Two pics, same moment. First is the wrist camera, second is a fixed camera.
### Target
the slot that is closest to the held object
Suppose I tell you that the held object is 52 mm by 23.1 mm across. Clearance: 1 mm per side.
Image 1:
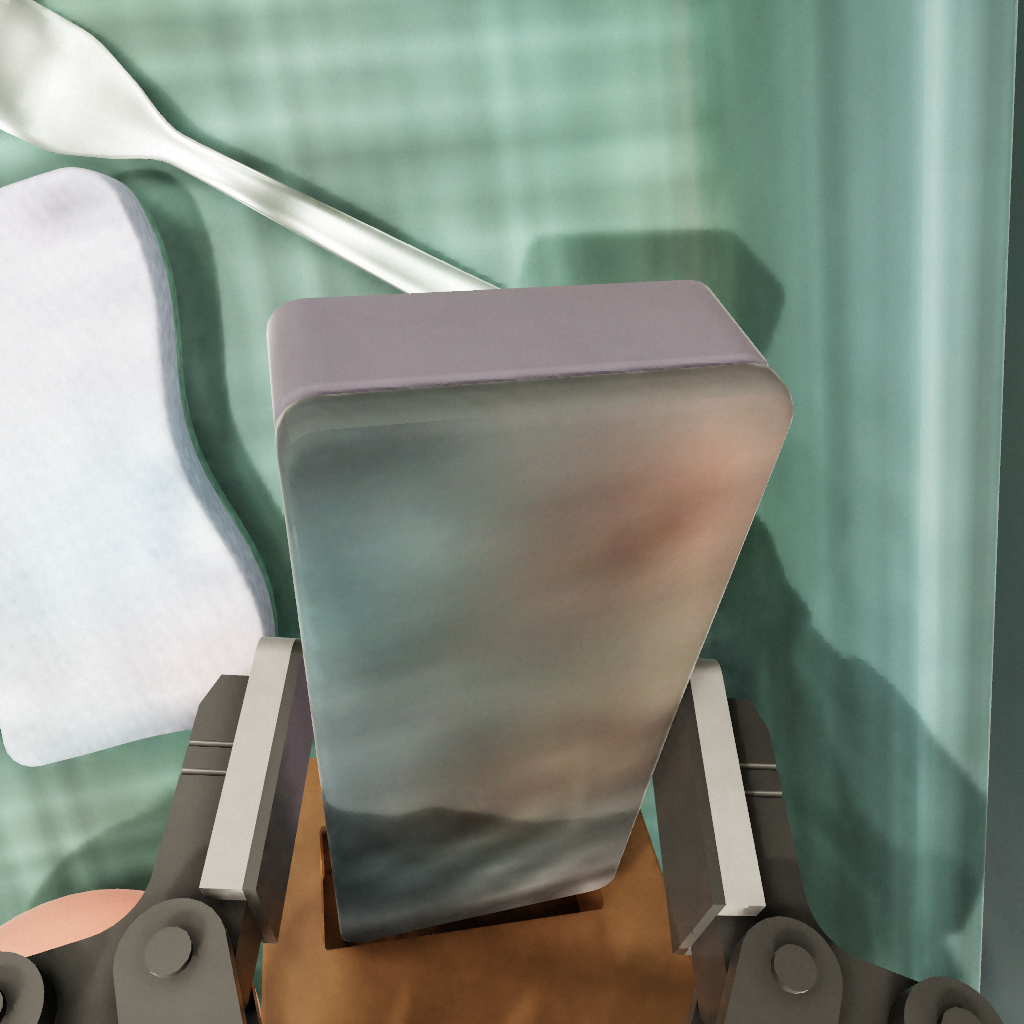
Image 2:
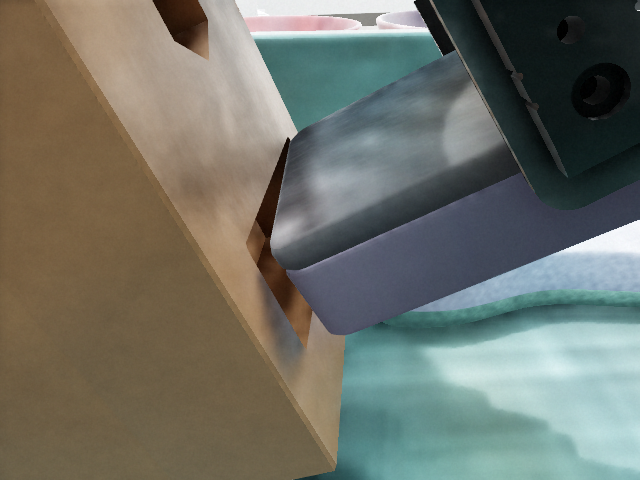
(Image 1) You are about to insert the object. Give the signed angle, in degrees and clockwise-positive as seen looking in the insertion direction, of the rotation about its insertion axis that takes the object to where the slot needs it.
+3°

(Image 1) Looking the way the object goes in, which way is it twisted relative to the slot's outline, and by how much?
Counterclockwise, 3°

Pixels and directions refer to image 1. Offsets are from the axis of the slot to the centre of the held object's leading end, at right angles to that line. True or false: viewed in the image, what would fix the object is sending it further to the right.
False

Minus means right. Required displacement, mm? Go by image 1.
1.8 mm

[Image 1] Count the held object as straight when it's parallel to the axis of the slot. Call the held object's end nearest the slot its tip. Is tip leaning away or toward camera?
away

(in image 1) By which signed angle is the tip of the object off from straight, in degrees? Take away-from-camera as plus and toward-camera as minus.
+6°

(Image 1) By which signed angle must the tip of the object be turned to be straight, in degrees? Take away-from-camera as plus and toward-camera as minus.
-6°
